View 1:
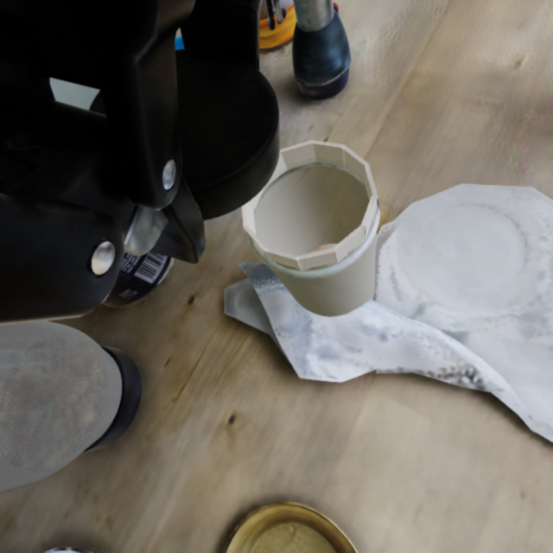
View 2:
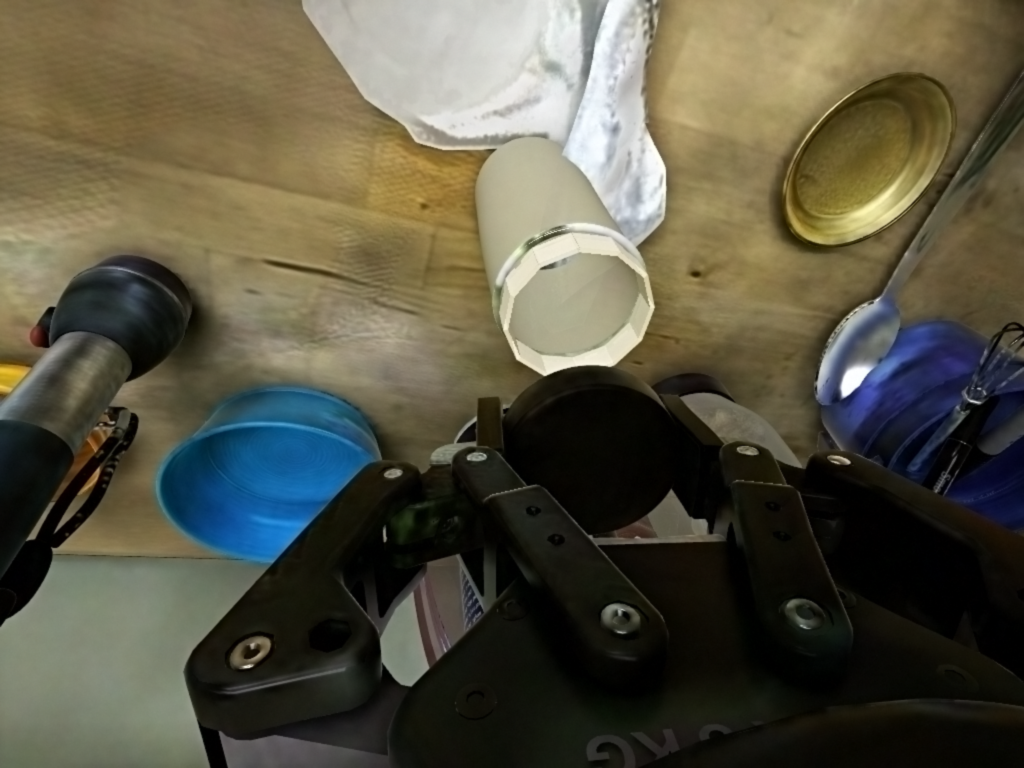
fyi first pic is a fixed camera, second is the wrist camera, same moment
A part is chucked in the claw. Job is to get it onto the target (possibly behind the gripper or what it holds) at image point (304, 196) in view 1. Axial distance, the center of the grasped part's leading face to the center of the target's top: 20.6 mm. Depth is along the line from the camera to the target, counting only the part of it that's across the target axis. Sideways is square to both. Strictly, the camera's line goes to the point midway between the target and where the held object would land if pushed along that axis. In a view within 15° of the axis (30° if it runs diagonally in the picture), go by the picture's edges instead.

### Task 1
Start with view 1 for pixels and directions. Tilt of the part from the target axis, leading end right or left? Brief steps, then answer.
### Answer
Leading end at [195, 149]
10 mm back along its center line: [185, 121]
If it were straight, that would be at [176, 122]
The difference has a component of 8.6 px right
At about 3.72 px/mm, that's 8.6 / 3.72 = 2.3 mm
Its back end leans asin(2.3 / 10) = 13° that way, so its leading end points left
Answer: left
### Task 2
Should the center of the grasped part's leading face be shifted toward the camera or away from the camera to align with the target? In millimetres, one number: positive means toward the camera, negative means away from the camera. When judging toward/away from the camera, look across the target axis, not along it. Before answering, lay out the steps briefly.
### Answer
View 1: leading end at [195, 149], target at [304, 196]
View 2: leading end at [583, 441], target at [579, 318]
Let g be the gap along the axis, d the offset away from view 1's camera, and s the offset to the right in view 1
s ≈ -22.9 mm
In view 1 it looks 23.7 mm out along the axis: 0.58 g + 0.8 d + 0.16 s = 23.7
In view 2 it looks -13.5 mm across the axis (right is positive): -0.97 d - 0.23 s = -13.5
Solving: g = 20.5 mm, d = 19.3 mm
Answer: 19.3
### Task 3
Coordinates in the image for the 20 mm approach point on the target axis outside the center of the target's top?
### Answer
[290, 154]
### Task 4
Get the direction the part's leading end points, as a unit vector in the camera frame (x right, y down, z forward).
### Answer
[0.02, 0.35, 0.94]
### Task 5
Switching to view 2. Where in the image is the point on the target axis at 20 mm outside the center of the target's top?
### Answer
[597, 359]
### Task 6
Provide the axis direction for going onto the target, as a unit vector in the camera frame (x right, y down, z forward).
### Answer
[-0.14, -0.63, 0.76]
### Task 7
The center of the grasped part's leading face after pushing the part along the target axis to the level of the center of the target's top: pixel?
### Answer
[568, 396]
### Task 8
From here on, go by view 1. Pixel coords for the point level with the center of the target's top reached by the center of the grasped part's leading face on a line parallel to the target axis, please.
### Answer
[224, 189]
